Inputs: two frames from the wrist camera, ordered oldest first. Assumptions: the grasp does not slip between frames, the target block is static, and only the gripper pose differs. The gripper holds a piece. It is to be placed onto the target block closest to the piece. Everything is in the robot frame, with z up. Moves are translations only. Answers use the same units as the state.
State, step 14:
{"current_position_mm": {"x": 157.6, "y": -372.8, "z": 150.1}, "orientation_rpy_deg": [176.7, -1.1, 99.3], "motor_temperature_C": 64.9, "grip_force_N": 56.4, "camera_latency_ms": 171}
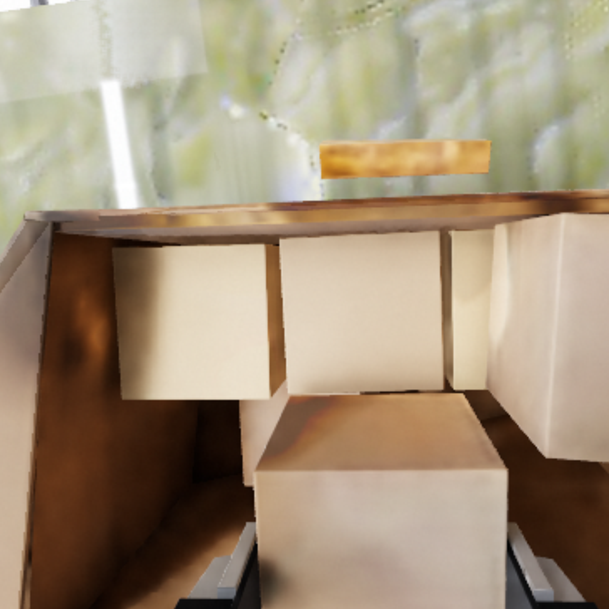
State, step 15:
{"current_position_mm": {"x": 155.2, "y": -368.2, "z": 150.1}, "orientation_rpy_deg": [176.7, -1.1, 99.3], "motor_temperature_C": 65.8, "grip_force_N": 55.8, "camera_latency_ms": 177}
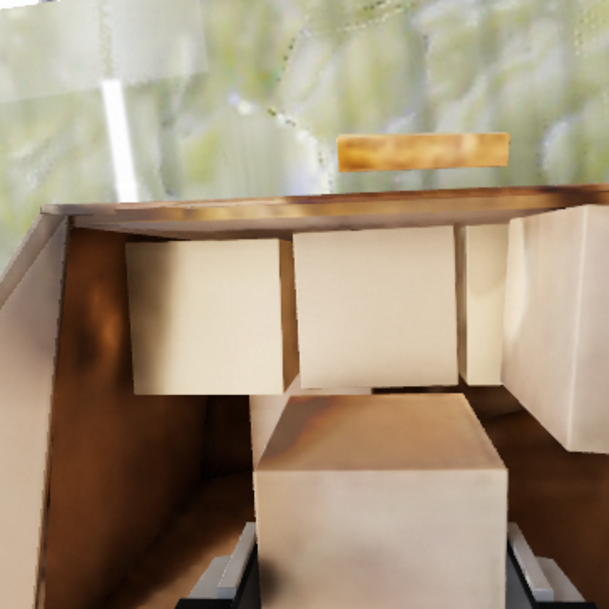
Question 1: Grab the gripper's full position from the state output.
{"x": 155.2, "y": -368.2, "z": 150.1}

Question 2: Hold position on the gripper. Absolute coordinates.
{"x": 155.2, "y": -368.2, "z": 150.1}
